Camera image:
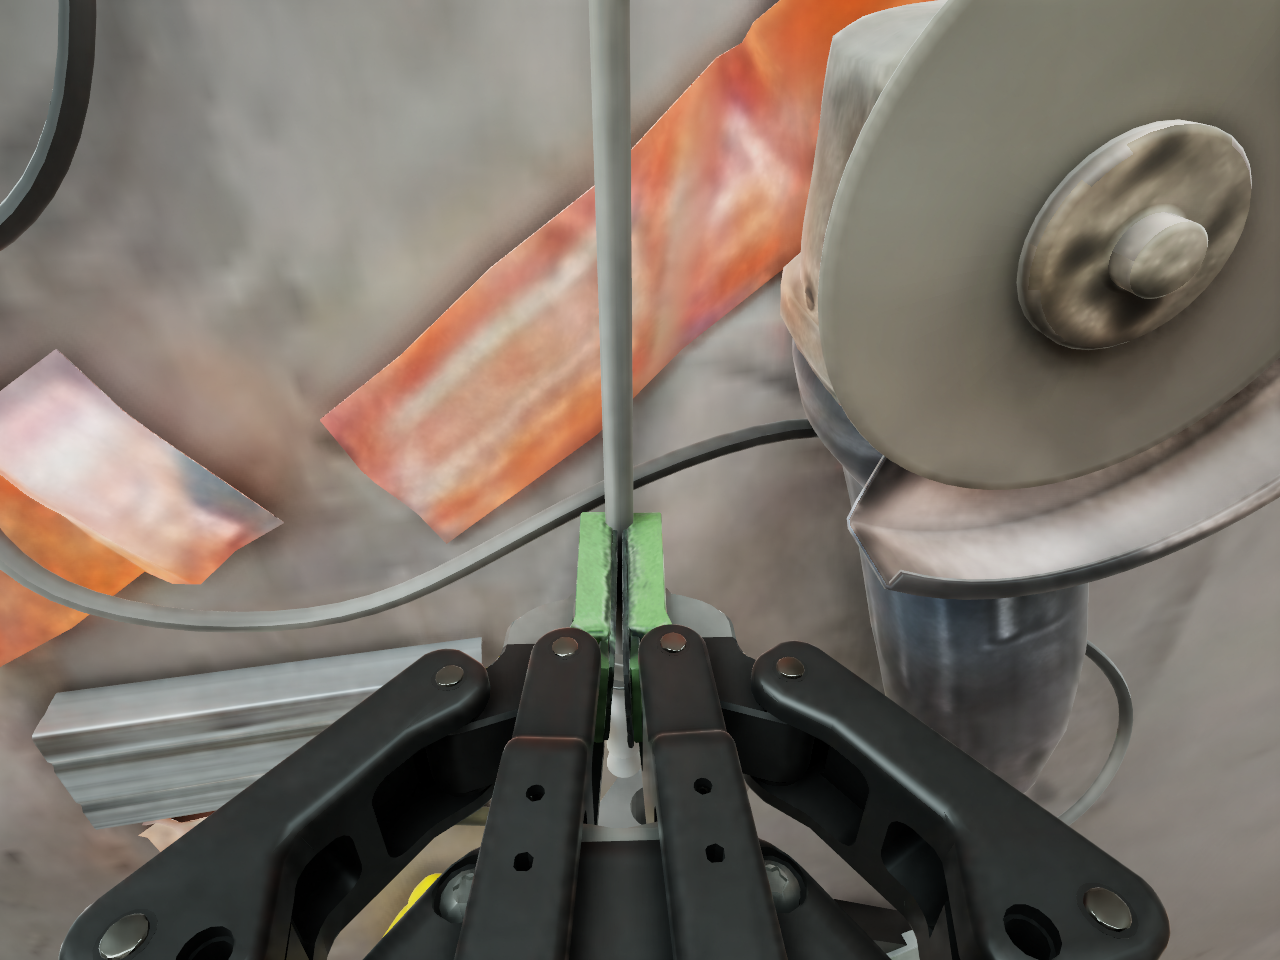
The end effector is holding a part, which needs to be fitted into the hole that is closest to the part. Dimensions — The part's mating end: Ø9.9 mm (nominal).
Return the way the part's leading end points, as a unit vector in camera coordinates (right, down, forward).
[0.00, 0.85, 0.53]
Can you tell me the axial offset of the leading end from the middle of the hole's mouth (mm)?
16 mm
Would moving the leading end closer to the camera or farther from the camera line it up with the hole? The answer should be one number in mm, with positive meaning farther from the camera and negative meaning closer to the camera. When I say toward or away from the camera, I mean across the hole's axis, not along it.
-2
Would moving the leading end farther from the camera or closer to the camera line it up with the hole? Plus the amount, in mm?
Closer, 2 mm
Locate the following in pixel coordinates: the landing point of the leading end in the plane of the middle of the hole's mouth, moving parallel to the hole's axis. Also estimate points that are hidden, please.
(624, 800)
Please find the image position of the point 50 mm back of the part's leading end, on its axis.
(621, 638)
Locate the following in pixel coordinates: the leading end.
(624, 766)
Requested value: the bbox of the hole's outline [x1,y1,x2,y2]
[630, 785, 676, 827]
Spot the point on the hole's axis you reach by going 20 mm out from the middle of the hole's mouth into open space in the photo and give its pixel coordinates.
(654, 763)
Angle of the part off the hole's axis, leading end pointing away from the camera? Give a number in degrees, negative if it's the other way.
0
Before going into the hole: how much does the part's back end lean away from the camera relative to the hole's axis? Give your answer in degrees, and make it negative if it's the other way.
0
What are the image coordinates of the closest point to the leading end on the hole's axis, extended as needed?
(654, 771)
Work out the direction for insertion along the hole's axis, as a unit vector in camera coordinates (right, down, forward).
[0.00, 0.85, 0.53]
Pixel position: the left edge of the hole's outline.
(630, 805)
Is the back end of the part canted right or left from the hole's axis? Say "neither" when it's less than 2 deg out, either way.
neither
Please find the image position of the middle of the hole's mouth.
(653, 806)
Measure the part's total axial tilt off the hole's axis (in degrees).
0 deg
